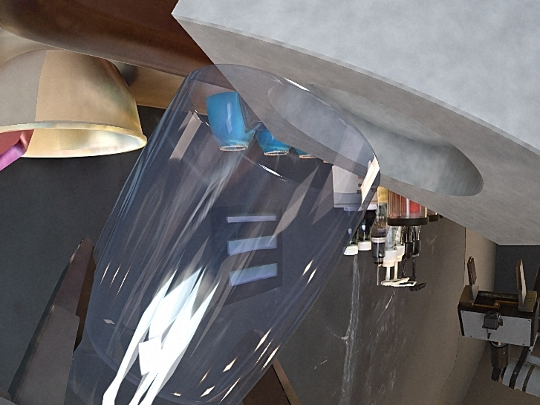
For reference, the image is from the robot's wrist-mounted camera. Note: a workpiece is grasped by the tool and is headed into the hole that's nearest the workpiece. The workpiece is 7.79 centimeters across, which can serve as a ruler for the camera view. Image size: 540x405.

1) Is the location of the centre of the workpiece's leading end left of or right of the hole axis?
left

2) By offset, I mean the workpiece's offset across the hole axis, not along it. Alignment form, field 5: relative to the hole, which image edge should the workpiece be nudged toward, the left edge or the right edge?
Right edge

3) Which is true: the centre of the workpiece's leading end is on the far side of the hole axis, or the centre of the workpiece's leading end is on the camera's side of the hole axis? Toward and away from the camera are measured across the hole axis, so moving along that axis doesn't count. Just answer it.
far side

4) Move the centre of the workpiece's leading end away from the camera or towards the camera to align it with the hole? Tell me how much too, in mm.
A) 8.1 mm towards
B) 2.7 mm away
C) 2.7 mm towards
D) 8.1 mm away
C

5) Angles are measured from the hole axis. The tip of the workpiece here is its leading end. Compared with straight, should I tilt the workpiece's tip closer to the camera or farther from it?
Closer to the camera.

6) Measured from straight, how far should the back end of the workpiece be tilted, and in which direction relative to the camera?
14°, away from the camera

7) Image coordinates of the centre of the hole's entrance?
(373, 145)

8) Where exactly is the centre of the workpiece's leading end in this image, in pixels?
(279, 137)

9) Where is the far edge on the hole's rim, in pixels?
(354, 161)

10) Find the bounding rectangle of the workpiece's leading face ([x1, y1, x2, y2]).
[185, 61, 381, 193]

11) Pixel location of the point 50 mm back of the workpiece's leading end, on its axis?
(209, 261)

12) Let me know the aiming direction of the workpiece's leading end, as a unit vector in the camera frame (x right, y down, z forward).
[0.49, -0.85, 0.19]

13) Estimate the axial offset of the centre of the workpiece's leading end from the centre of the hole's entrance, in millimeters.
11.2 mm

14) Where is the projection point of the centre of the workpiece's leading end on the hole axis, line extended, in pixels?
(361, 174)

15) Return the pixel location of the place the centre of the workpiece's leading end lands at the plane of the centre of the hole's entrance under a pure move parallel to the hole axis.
(291, 109)

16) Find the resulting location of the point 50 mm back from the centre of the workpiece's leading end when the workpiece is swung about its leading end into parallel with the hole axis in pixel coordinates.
(219, 263)
